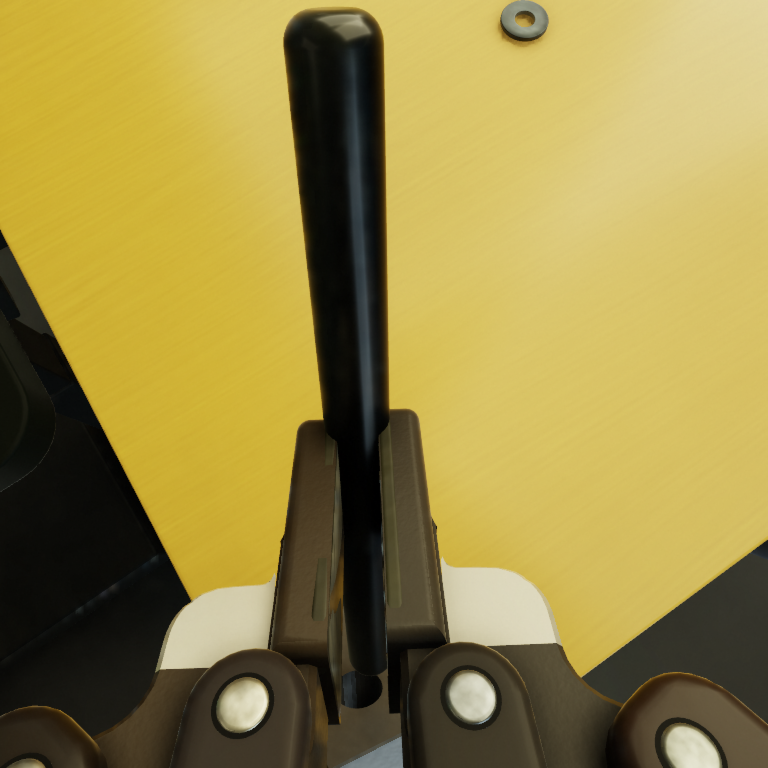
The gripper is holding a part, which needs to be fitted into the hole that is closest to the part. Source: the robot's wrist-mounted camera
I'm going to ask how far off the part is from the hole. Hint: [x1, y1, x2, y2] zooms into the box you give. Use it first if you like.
[230, 468, 530, 768]
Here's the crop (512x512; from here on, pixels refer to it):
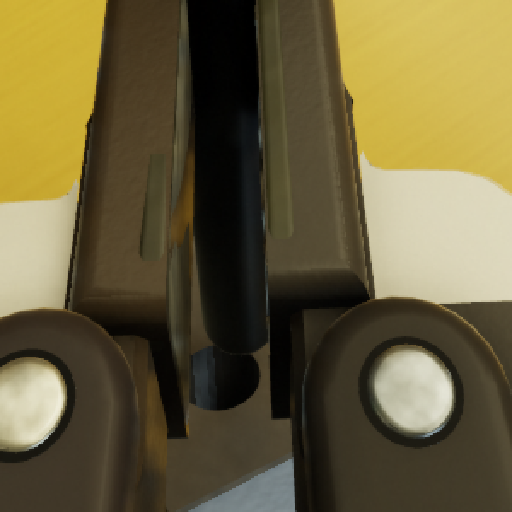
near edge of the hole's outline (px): (220, 410)
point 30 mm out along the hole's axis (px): (207, 181)
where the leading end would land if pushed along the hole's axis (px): (243, 364)

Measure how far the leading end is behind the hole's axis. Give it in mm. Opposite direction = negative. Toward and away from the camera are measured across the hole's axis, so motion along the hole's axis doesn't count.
1.6

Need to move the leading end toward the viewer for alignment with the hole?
yes
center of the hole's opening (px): (219, 376)

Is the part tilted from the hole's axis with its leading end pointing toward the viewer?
no
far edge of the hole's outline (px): (218, 344)
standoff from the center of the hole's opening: 6.3 mm
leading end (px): (241, 325)
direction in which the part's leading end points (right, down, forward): [0.02, 0.80, 0.60]
